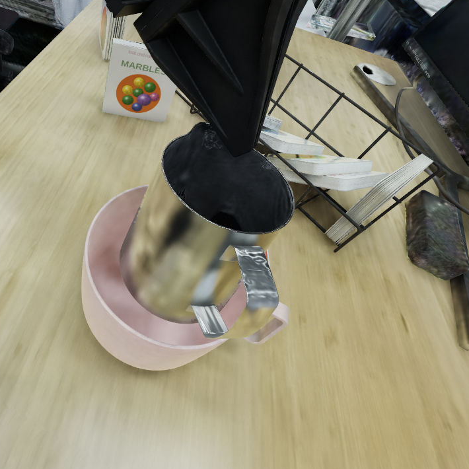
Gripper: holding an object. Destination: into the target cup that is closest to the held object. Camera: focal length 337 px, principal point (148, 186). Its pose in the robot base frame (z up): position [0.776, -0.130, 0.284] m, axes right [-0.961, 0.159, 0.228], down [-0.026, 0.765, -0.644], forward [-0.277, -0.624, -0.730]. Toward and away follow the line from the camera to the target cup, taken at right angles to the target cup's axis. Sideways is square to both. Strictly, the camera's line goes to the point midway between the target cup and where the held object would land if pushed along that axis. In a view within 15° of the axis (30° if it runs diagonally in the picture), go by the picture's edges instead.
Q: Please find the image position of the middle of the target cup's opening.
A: (175, 252)
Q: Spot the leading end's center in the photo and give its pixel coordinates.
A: (175, 267)
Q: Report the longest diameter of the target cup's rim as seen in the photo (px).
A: 180 px
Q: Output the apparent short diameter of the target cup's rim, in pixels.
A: 149 px
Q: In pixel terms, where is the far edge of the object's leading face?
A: (196, 230)
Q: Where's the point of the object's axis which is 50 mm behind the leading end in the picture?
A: (203, 220)
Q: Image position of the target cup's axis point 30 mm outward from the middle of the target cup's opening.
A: (189, 228)
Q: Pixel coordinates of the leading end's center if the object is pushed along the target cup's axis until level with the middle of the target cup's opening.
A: (173, 271)
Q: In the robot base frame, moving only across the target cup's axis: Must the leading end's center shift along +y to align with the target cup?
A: no
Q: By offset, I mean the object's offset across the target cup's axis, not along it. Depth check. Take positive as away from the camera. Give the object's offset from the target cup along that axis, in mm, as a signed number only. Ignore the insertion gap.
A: -14.0
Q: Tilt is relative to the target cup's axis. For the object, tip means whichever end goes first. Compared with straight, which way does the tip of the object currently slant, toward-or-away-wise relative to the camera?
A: Toward the camera
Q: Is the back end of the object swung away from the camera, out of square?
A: Yes
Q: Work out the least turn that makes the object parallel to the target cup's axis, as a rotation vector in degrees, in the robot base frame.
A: [-3, 2, 0]
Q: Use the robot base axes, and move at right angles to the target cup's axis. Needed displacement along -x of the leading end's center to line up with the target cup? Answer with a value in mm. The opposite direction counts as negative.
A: 5.0
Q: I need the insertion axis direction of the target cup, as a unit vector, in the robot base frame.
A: [0.00, 0.00, -1.00]
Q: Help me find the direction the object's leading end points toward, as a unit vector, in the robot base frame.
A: [0.03, 0.05, -1.00]
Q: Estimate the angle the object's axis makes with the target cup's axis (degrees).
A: 3 deg
